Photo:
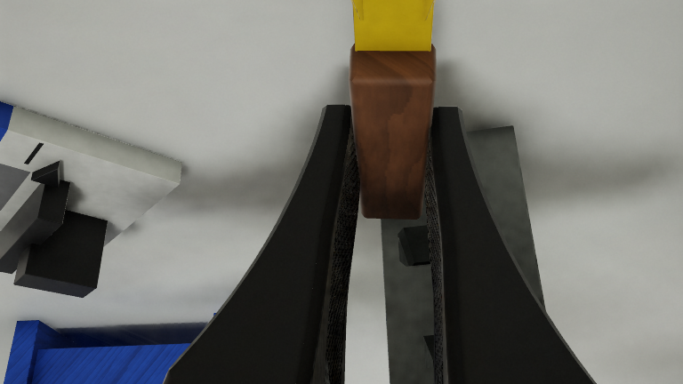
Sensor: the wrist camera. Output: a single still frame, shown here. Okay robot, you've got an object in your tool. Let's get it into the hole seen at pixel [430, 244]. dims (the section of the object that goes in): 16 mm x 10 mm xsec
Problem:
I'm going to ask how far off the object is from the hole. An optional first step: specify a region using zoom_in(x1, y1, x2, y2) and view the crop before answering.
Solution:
zoom_in(280, 50, 500, 270)
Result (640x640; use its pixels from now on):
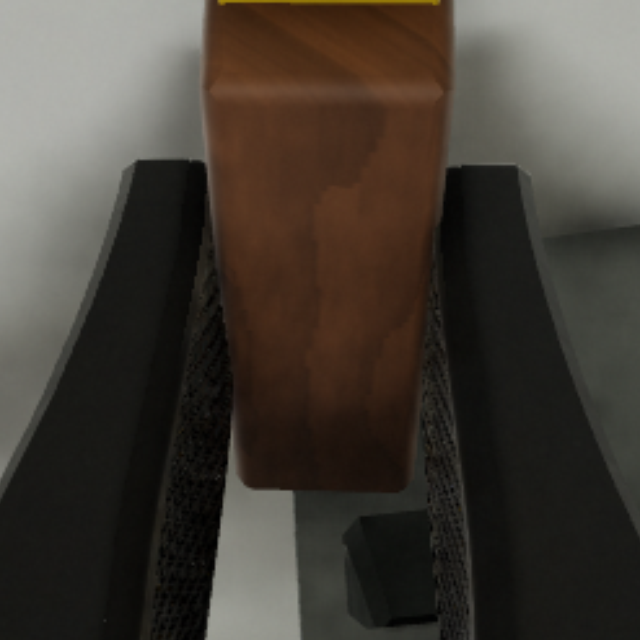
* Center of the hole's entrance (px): [438, 564]
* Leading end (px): [325, 448]
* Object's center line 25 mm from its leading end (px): [326, 315]
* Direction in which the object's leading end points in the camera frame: [0.07, 0.44, 0.89]
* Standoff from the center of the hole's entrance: 11 mm
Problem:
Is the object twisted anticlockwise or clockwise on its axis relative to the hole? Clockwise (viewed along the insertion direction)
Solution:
Clockwise
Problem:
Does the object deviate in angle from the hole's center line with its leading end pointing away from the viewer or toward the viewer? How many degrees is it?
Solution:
Away, 3.2°
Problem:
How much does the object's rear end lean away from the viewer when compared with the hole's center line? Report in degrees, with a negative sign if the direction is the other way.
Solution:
-3.2
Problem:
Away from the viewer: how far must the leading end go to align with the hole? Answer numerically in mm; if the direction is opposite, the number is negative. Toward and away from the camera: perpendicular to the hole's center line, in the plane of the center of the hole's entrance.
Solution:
-10
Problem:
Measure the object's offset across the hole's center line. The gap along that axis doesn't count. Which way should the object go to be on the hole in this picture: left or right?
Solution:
right
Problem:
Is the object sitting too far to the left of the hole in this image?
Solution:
Yes
